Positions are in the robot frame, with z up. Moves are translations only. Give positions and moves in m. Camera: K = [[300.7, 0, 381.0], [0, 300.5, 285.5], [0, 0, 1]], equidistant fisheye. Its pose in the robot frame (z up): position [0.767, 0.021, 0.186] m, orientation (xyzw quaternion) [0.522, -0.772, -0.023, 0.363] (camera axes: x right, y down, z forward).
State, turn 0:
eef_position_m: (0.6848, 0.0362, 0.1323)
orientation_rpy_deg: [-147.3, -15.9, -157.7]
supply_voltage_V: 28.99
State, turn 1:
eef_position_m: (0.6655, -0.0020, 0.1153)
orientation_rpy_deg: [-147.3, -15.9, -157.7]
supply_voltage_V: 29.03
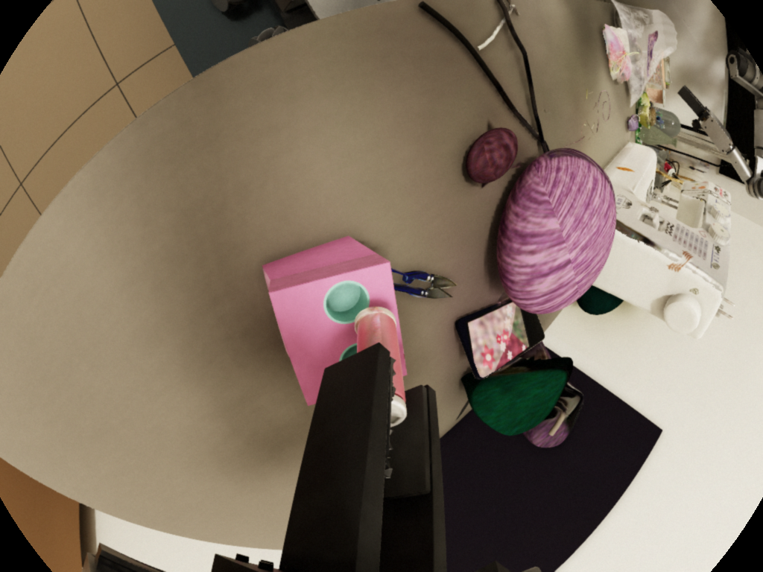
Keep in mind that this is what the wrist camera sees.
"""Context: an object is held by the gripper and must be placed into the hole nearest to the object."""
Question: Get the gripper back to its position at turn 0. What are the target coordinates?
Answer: (0.6848, 0.0362, 0.1323)
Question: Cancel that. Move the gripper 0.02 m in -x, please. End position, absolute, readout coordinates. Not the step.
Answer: (0.6455, -0.0020, 0.1153)
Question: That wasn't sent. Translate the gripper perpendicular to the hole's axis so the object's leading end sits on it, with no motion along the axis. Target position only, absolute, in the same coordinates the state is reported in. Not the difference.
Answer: (0.6747, 0.0064, 0.1113)
